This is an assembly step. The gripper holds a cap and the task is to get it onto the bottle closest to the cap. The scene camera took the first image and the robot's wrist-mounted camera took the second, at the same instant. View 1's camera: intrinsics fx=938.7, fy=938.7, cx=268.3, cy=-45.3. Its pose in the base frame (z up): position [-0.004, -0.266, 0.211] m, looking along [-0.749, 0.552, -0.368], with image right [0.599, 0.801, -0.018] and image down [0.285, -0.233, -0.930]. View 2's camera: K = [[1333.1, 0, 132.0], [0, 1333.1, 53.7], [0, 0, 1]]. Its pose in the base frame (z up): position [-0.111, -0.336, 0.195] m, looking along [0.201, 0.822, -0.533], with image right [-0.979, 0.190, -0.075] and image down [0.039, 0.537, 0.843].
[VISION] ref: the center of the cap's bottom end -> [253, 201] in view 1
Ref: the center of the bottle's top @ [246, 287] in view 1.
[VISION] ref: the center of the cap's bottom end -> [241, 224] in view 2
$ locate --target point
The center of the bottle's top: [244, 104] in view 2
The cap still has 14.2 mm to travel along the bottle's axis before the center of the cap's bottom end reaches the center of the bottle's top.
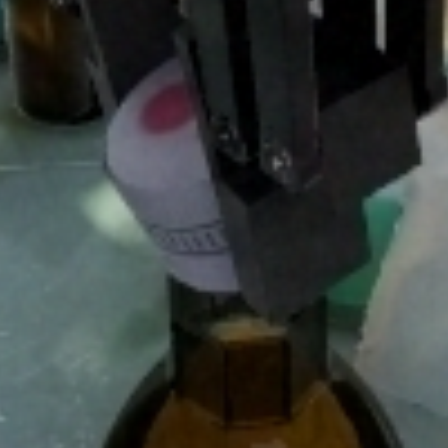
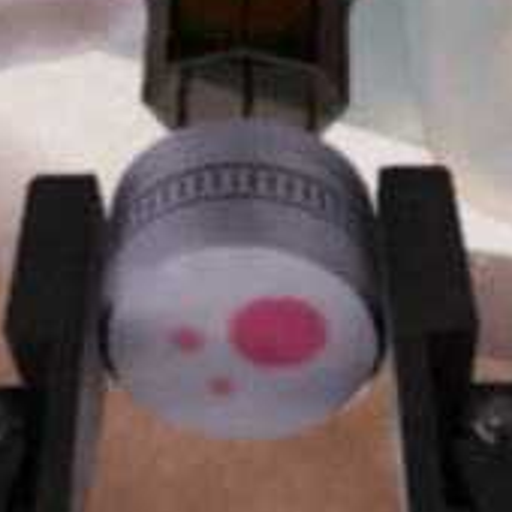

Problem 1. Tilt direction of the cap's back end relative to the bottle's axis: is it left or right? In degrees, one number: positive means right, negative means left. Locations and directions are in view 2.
1

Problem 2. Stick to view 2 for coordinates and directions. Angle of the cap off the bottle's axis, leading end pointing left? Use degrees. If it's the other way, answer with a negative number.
1

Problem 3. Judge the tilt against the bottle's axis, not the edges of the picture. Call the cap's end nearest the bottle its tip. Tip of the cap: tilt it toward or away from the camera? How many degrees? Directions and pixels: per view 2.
Toward, 24°

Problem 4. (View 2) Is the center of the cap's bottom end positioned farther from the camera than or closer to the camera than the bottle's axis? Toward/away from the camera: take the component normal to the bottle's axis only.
Farther

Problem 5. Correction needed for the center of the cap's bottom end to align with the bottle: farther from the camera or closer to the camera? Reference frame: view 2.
Closer
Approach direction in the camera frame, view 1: [0.02, 0.93, 0.37]
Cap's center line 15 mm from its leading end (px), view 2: [241, 322]
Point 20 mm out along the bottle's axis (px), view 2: [238, 267]
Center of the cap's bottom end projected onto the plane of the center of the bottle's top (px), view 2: [245, 111]
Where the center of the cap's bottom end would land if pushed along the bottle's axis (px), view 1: [255, 283]
